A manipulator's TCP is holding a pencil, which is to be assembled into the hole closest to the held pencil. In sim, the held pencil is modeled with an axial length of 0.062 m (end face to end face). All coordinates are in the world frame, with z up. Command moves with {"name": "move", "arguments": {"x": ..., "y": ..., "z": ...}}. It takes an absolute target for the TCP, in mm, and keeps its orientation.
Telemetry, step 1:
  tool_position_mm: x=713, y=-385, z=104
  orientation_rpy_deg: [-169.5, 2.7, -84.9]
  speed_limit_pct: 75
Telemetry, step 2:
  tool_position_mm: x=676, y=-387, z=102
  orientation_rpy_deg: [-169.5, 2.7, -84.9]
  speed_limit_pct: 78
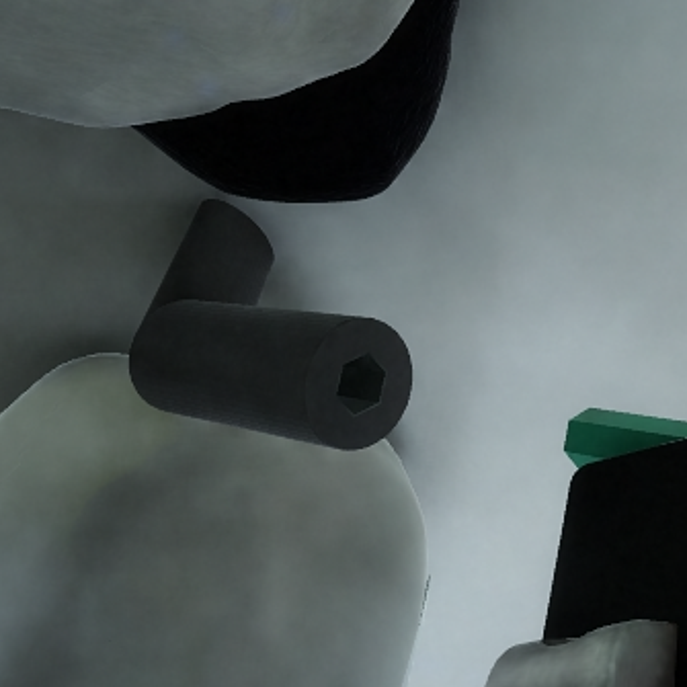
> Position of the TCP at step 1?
x=713, y=-385, z=104
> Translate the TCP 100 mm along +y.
{"name": "move", "arguments": {"x": 676, "y": -287, "z": 102}}
